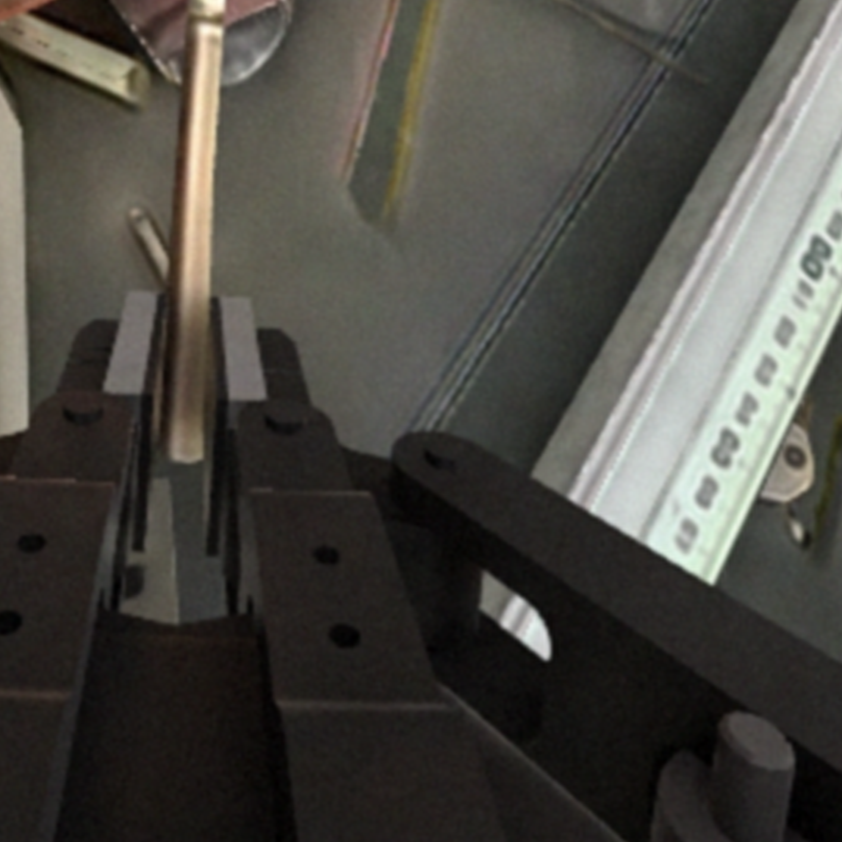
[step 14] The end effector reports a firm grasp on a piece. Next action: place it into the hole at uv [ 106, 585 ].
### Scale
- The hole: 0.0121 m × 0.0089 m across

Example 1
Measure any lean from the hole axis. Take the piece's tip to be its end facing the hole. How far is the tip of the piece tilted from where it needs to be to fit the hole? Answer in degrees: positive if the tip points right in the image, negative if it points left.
-7°
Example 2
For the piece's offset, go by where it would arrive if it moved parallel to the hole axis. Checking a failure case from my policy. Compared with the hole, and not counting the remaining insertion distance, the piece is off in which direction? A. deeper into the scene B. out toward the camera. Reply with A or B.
A
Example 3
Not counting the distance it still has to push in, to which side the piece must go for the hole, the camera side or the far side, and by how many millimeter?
To the camera side, 7.4 mm.
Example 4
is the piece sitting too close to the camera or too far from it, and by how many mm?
too far from the camera, 7.4 mm
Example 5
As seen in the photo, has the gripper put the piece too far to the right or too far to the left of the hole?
It has put it too far to the right.
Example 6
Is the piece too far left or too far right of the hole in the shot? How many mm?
Right, 13.3 mm
